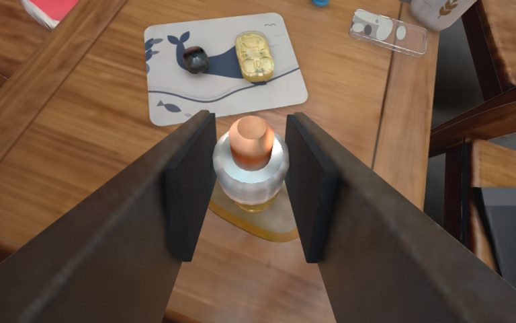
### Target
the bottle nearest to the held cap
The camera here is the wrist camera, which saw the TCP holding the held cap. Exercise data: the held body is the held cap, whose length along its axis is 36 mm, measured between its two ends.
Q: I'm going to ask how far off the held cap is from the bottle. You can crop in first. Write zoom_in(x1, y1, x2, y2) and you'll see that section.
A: zoom_in(180, 110, 320, 250)
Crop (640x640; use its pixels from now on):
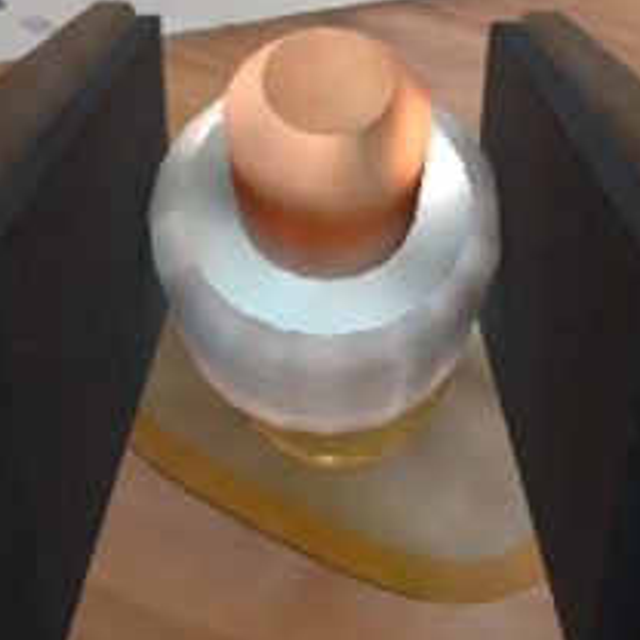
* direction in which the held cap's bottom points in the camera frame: [-0.03, 0.45, 0.89]
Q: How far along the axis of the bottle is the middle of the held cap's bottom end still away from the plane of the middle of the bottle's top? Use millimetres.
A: Unclear from nearly end-on: probably 1 to 12 mm. A look from the side would help.
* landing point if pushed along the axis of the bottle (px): [325, 303]
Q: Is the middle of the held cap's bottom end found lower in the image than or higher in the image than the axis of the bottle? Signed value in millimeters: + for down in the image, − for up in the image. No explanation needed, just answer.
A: -4.4
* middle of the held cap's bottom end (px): [326, 287]
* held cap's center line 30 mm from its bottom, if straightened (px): [334, 187]
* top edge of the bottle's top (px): [343, 233]
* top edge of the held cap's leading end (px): [327, 159]
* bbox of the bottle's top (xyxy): [228, 234, 456, 458]
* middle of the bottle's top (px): [342, 342]
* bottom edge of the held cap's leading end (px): [325, 434]
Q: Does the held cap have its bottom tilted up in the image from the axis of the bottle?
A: no
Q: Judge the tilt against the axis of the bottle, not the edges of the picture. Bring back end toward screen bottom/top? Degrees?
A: Toward screen bottom, 9.4°
